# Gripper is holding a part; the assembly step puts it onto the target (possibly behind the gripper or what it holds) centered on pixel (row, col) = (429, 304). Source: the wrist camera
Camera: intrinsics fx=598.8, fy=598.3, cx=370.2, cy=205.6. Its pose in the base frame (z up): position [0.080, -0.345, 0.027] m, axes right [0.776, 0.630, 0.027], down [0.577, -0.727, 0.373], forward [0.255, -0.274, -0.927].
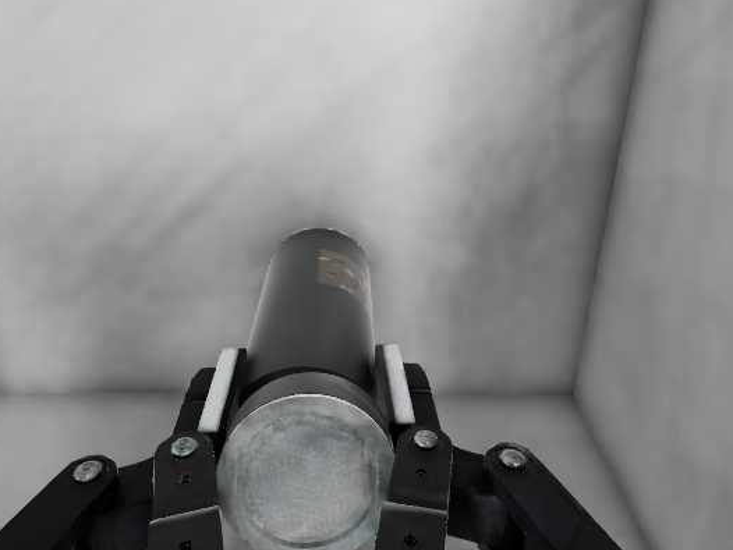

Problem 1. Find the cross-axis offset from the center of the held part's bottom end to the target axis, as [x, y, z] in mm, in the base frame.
[1.0, -5.0, 0.0]
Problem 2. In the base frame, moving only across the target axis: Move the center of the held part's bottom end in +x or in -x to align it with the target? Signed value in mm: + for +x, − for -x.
1
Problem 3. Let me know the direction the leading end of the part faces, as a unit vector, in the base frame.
[0.14, -0.22, -0.97]
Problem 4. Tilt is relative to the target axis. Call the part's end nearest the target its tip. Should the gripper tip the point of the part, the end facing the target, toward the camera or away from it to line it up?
Toward the camera
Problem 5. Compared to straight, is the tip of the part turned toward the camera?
No
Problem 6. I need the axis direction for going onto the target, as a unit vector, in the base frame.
[0.00, 0.00, -1.00]
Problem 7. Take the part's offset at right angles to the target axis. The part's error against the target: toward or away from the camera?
Toward
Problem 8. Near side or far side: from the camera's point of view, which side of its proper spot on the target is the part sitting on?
Near side
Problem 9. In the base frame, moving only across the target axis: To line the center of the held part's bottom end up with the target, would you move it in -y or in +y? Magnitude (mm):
-y, 5 mm
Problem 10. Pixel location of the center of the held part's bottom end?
(309, 451)
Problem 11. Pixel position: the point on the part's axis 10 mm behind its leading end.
(307, 474)
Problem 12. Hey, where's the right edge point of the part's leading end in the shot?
(392, 457)
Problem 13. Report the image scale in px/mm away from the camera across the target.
2.9
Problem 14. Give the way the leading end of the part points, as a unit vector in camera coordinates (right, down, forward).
[-0.05, -0.12, 0.99]
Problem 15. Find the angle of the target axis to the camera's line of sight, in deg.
42 degrees
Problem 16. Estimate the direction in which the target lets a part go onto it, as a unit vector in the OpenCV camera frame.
[-0.03, -0.37, 0.93]
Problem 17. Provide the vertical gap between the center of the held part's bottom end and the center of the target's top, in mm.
13 mm
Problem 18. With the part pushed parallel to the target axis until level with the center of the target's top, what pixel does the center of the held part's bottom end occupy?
(312, 415)
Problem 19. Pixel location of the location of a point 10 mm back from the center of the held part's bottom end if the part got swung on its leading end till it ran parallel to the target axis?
(306, 484)
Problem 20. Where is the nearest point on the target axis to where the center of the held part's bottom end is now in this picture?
(300, 465)
